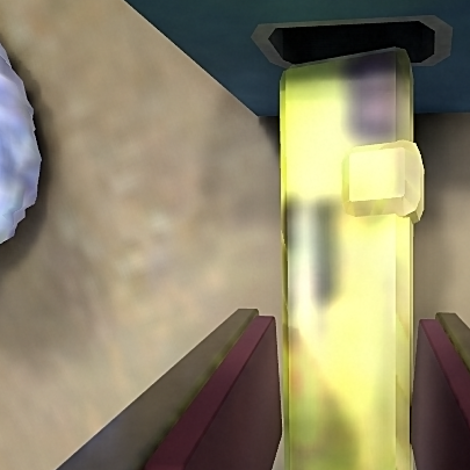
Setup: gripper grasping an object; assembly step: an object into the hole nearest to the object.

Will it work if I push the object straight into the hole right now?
Not yet. Tilt the object's tail end 12 degrees farther from the camera, pivoting on its leading end. Turn it 5 degrees clockwise, as seen from its tail end. Move the object 2.4 mm closer to the camera. Then slide it straight in.
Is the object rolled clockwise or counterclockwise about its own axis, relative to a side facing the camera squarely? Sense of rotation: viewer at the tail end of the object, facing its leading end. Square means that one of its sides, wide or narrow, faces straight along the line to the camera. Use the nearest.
counterclockwise
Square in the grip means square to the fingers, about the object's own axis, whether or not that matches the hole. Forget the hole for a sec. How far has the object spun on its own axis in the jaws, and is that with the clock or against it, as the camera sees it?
15 degrees against the clock
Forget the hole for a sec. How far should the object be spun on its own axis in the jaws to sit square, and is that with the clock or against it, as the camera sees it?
15 degrees with the clock
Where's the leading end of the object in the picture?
[346, 66]
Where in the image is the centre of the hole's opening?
[353, 46]
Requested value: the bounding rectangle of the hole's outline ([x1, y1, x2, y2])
[268, 21, 434, 66]
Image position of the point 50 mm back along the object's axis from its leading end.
[347, 336]
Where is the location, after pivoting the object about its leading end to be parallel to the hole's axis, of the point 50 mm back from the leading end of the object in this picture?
[341, 333]
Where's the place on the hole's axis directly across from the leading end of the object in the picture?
[352, 60]
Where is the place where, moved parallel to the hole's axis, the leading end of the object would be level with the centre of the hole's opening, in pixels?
[346, 52]
